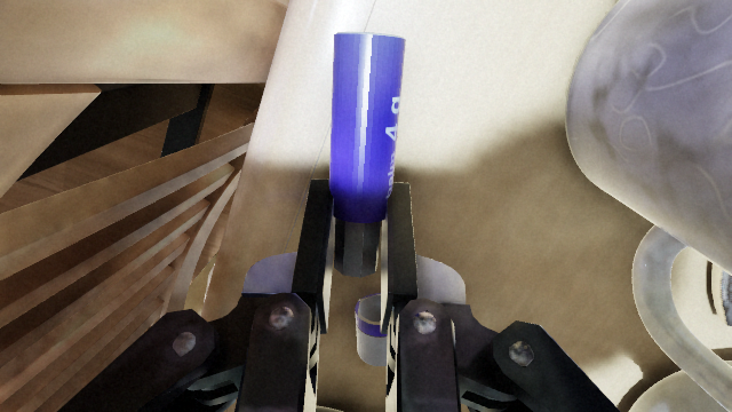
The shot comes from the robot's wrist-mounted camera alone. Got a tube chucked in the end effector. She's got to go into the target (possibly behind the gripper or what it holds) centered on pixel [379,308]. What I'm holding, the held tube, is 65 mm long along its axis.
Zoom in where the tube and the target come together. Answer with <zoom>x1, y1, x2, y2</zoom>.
<zoom>220, 62, 570, 412</zoom>
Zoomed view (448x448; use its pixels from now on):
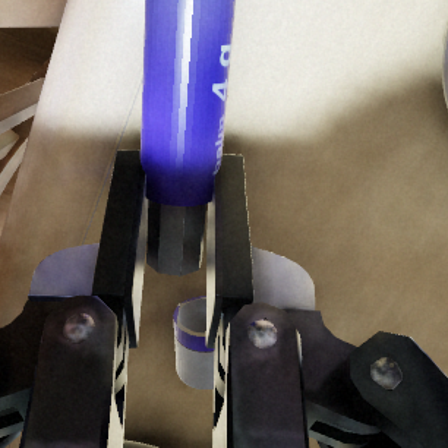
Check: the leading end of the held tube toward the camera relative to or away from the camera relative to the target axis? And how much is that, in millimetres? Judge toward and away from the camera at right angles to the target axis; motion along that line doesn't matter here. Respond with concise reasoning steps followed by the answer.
Leading end at [174, 261], target at [204, 315]
Gap along the axis ≈ 27.2 mm
Pushed straight in, it lands at [177, 349]
Its miss has a component of 33.3 px toward the camera
Scale that way ≈ 2.47 px/mm
Offset = 33.3 / 2.47 = 13.5 mm
=> Toward, 13.5 mm
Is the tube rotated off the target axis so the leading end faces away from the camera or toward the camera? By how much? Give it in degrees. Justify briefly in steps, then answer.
If it were straight, the tube would be seen about 57° from end-on
It's seen about 61° from end-on
Its rear end leans 61 - 57 = 4° away from the camera, so its leading end points toward the camera
=> Toward, 4°
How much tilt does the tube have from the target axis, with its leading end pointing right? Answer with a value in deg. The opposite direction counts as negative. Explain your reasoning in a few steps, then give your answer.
Leading end at [174, 261]
50 mm back along its center line: [188, 46]
If it were straight, that would be at [165, 47]
The difference has a component of 22.4 px right
At about 4.95 px/mm, that's 22.4 / 4.95 = 4.5 mm
Its rear end leans asin(4.5 / 50) = 5° that way, so its leading end points left
=> -5
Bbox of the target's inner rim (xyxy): [178, 299, 230, 333]
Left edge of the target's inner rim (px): [178, 315]
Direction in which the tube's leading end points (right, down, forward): [-0.07, 0.94, 0.34]
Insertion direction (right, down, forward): [0.02, 0.91, 0.40]
